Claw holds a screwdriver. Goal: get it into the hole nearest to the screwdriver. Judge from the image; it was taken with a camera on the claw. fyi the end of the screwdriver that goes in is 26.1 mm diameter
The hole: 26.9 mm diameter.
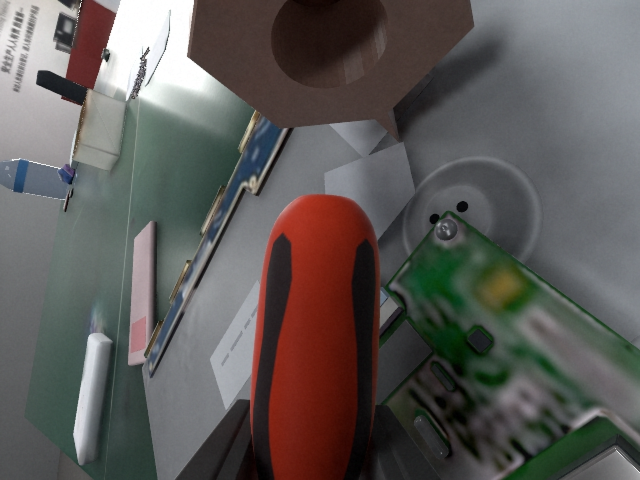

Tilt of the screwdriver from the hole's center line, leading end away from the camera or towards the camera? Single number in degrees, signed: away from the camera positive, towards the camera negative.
-12

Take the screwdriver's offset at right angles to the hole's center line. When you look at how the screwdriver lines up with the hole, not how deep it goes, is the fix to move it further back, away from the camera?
No

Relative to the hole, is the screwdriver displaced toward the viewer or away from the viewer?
Away from the viewer

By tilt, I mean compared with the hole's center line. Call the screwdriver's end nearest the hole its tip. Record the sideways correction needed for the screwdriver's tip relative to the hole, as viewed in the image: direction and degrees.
Left, 10°

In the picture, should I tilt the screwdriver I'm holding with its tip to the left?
Yes

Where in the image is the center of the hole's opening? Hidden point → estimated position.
(329, 43)

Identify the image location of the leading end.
(326, 196)

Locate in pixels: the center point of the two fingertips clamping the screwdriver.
(310, 454)

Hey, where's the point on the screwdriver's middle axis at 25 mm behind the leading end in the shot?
(318, 310)

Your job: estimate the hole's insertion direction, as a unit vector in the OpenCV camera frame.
[-0.09, -0.95, 0.29]

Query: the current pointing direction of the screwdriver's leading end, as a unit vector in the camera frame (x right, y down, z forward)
[0.06, -1.00, 0.07]

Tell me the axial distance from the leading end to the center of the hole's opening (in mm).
34.5

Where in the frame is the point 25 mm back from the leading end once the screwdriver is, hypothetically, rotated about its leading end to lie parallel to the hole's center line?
(337, 311)

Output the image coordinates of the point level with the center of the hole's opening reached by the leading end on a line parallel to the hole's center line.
(313, 73)

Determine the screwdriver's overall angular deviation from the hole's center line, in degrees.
15
